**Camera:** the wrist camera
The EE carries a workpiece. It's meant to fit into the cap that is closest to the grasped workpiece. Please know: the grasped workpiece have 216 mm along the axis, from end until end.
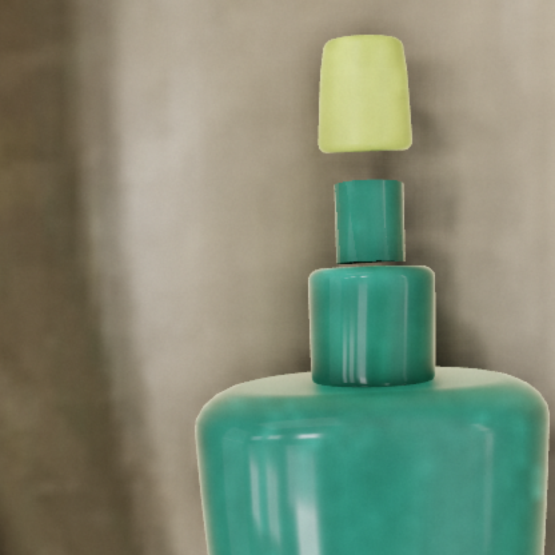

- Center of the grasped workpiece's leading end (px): (368, 184)
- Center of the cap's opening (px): (365, 150)
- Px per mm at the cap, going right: 7.9
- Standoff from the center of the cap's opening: 4 mm
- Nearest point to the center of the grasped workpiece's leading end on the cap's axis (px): (366, 183)
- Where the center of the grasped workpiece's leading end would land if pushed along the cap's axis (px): (367, 150)
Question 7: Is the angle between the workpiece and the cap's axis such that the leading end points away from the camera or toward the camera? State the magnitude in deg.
Away, 11°
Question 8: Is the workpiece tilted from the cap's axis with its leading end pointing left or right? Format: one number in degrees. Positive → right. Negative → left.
0
